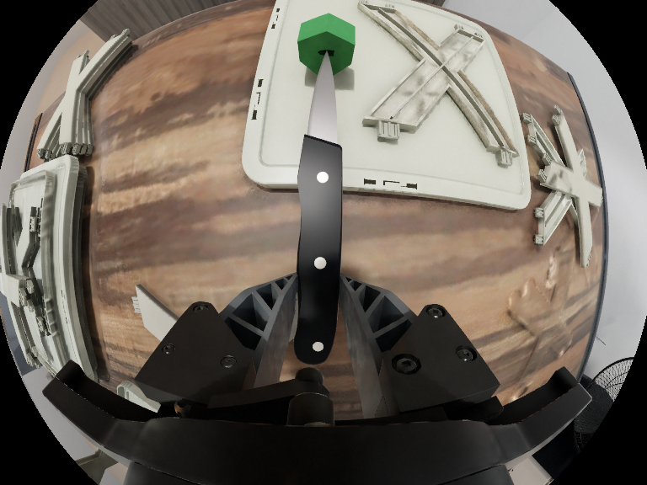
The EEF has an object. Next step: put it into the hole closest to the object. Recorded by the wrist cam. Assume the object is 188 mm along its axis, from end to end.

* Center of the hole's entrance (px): [325, 52]
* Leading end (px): [326, 50]
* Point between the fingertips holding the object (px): [318, 275]
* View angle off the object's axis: 44.0°
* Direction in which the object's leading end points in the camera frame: [0.05, -1.00, -0.04]
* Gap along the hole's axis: 0.4 mm
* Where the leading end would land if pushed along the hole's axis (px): [326, 50]
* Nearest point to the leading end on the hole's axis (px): [325, 53]
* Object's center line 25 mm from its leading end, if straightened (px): [324, 78]
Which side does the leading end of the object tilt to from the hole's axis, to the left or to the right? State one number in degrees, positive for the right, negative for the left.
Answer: -1.0
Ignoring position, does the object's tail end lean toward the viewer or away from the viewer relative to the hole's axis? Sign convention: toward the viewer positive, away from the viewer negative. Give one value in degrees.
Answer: +0.2
